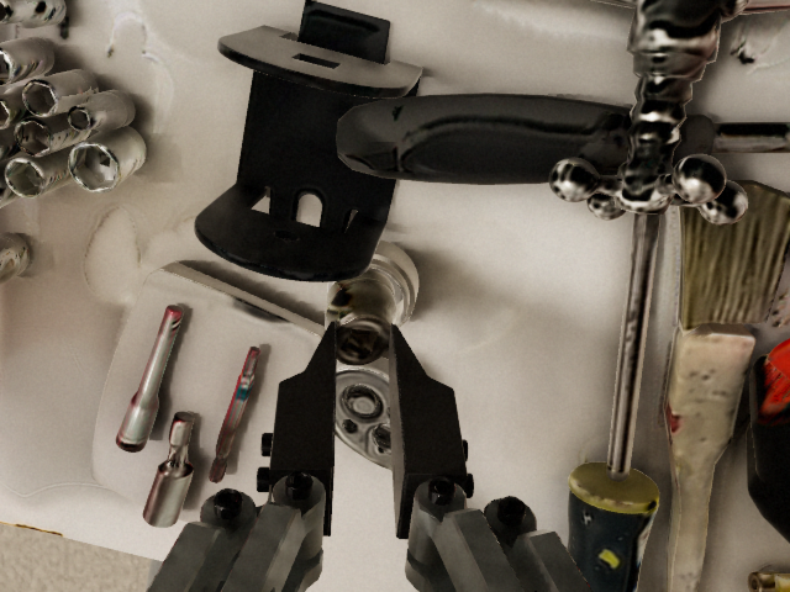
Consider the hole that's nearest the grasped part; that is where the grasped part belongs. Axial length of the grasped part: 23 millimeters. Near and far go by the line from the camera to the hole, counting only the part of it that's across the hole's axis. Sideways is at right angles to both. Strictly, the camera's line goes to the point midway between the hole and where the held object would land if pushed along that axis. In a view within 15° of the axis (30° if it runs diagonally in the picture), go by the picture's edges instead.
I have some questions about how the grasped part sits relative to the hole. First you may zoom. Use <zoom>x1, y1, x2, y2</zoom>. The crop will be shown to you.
<zoom>300, 160, 480, 340</zoom>
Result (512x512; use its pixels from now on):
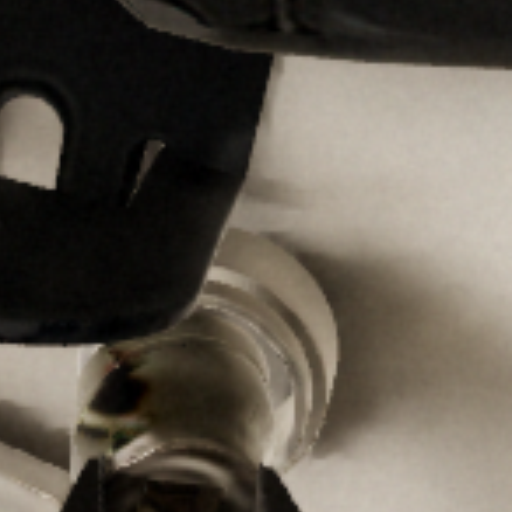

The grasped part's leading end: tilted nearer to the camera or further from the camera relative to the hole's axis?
Nearer

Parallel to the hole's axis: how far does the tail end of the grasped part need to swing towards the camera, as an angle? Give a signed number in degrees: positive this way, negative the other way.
+8

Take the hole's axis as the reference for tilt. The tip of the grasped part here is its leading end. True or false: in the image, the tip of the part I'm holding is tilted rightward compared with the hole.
False

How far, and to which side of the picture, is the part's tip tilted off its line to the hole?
13° to the left

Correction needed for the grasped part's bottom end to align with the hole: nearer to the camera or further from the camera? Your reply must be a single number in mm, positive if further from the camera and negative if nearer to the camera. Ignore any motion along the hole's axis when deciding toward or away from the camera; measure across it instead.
+6.3

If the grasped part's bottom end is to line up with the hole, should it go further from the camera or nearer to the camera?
Further

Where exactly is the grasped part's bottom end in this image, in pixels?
(171, 390)

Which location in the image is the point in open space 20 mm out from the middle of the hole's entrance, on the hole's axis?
(168, 472)

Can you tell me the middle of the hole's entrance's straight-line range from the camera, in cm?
24.7 cm

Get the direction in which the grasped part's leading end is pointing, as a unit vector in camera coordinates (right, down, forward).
[-0.05, -0.56, 0.83]

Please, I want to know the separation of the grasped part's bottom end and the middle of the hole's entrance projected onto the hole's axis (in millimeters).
15.3 mm

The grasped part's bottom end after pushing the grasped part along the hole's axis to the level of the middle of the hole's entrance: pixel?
(194, 335)

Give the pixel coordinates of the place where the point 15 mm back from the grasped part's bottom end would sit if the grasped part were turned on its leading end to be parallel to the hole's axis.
(147, 450)
